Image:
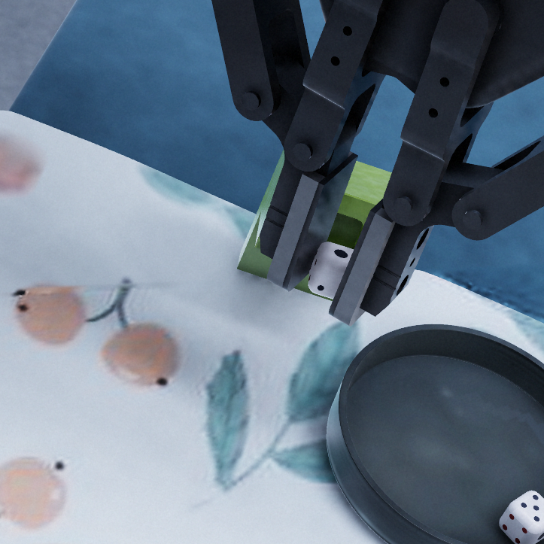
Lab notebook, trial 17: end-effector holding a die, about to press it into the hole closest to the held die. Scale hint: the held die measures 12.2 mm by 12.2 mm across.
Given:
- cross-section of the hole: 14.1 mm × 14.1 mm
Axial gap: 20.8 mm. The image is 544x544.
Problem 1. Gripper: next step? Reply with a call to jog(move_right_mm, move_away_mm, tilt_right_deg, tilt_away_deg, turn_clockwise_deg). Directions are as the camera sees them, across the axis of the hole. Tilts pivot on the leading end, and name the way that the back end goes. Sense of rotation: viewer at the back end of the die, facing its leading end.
jog(-0.3, 2.5, -1, -6, 0)
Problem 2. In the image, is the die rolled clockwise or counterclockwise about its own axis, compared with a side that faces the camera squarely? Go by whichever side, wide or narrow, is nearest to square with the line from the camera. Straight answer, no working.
Clockwise
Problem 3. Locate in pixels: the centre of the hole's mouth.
[335, 235]
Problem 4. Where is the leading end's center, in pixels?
[334, 259]
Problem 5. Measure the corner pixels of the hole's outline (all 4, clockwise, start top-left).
[320, 207], [366, 222], [350, 263], [304, 248]
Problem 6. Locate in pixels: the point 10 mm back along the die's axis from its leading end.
[333, 278]
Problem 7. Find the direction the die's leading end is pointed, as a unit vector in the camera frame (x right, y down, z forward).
[0.06, -0.52, 0.85]
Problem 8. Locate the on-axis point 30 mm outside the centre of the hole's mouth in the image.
[331, 282]
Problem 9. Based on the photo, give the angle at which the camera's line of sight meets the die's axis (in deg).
32.2°
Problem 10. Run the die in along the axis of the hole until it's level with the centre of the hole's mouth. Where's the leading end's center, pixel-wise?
[337, 227]
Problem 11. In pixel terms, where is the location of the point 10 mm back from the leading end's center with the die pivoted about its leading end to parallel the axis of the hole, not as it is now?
[333, 275]
